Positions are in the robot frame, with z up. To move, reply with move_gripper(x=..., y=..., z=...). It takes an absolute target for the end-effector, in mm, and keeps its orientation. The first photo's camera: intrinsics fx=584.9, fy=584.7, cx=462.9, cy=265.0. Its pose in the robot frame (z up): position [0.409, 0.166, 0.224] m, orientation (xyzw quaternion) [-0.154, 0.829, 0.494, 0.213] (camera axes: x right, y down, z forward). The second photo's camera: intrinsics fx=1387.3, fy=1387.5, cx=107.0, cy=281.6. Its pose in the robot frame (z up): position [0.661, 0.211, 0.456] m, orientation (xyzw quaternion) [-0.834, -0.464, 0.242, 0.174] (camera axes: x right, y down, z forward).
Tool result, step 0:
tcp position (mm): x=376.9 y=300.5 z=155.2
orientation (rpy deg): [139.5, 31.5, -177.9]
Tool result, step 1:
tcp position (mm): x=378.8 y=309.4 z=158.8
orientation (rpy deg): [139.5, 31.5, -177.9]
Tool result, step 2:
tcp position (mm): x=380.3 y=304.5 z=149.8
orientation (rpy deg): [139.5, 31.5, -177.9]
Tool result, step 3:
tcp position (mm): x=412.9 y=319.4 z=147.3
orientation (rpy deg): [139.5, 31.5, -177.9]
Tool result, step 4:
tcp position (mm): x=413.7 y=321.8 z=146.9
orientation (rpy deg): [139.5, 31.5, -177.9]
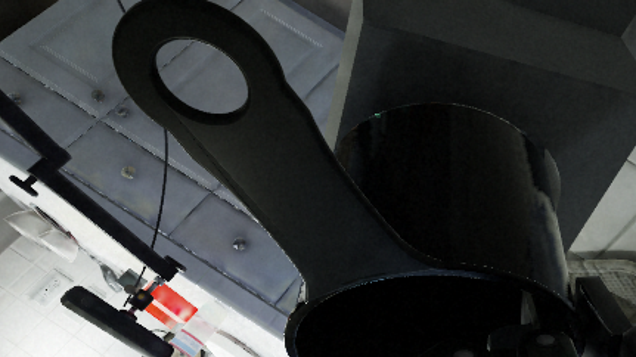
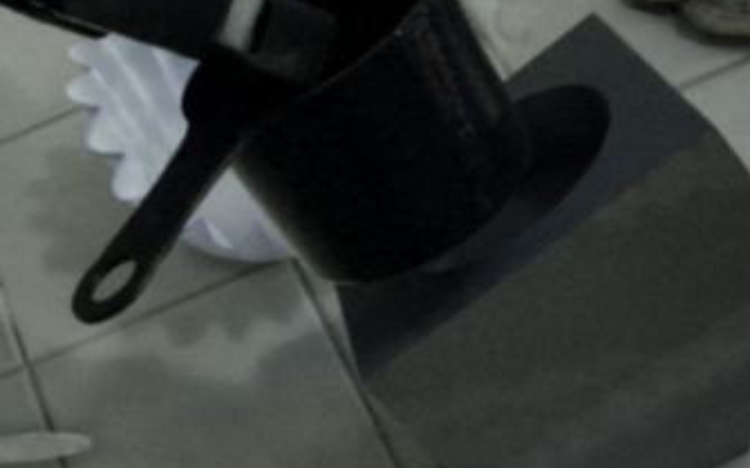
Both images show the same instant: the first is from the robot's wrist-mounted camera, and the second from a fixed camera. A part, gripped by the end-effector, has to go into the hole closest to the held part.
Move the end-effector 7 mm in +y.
move_gripper(x=413.7, y=328.8, z=146.9)
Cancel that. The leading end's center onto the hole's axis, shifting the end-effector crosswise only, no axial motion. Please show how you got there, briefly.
Now at x=413.7 y=321.8 z=146.9
Move by x=-12.5 y=23.2 z=-1.5
x: 413.7 - 12.5 = 401.2
y: 321.8 + 23.2 = 345.0
z: 146.9 - 1.5 = 145.4
Answer: move_gripper(x=401.2, y=345.0, z=145.4)
